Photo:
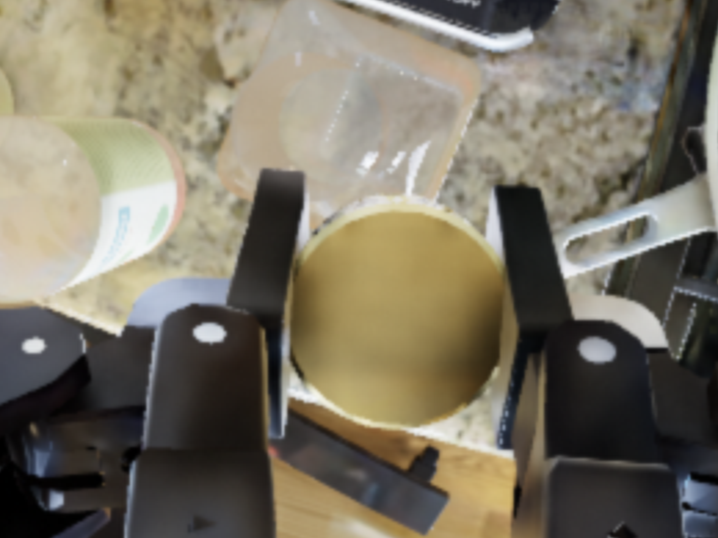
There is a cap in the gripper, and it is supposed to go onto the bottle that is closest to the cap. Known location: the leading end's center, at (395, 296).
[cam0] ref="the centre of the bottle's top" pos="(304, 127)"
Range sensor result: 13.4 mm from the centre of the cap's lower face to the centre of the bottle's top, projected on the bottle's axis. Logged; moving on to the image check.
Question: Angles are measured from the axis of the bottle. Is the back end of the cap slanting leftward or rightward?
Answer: It slants rightward.
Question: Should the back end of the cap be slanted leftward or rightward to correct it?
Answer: It should be slanted leftward.
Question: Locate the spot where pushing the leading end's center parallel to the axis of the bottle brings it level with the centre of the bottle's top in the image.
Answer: (399, 280)
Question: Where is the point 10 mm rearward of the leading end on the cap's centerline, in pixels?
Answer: (397, 310)
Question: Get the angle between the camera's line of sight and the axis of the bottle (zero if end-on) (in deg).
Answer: 9
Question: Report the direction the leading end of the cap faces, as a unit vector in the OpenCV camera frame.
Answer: [-0.01, 0.08, 1.00]
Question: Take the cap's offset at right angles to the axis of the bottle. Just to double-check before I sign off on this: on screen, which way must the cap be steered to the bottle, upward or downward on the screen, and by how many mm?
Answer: Upward, 25.1 mm
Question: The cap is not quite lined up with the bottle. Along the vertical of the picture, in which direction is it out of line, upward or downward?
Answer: Downward
